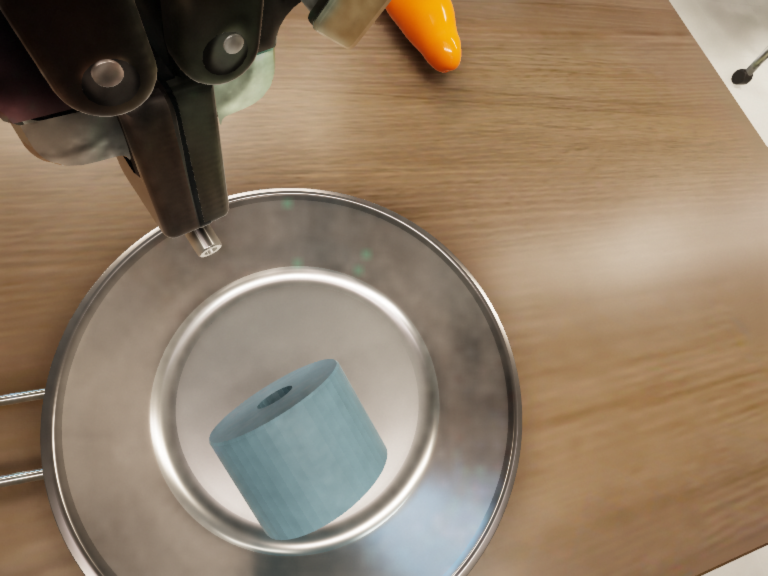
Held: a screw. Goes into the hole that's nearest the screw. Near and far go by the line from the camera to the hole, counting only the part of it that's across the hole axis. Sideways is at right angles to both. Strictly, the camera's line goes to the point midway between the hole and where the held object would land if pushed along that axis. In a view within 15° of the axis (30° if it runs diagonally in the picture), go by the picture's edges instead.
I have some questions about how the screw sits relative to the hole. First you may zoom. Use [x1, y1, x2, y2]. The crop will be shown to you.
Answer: [140, 160, 420, 440]
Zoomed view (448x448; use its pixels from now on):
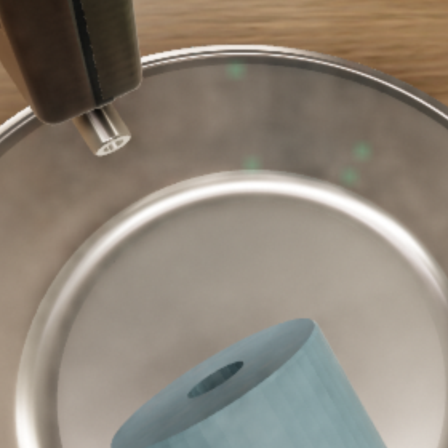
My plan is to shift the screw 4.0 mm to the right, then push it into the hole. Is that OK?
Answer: Not yet. That move goes the wrong way. Swing the screw's back end 9.4° toward the viewer, pivoting on its leading end. Shift the screw 4.0 mm to the left. Then guide it straight in.
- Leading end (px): [113, 145]
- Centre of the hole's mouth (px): [215, 379]
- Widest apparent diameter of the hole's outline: 66 px
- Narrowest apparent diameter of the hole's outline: 14 px
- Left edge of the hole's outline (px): [187, 396]
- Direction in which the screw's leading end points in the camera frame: [0.54, 0.84, -0.01]
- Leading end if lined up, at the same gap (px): [85, 159]
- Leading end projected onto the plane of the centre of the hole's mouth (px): [240, 363]
